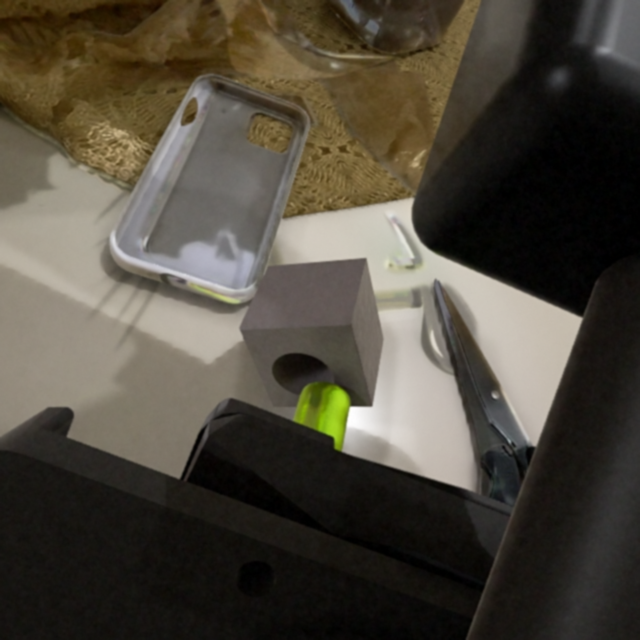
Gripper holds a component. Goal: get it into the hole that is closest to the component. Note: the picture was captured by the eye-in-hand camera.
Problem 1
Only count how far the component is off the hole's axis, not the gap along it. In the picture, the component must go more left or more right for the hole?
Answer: More left
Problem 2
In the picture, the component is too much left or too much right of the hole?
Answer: Too much right
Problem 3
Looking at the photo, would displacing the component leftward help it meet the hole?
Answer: Yes
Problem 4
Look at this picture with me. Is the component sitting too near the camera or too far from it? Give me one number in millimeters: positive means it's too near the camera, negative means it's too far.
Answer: -4 mm
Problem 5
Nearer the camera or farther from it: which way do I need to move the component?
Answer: Nearer the camera.
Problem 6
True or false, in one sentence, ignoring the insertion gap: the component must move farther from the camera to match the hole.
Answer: False, it must not move farther from the camera.
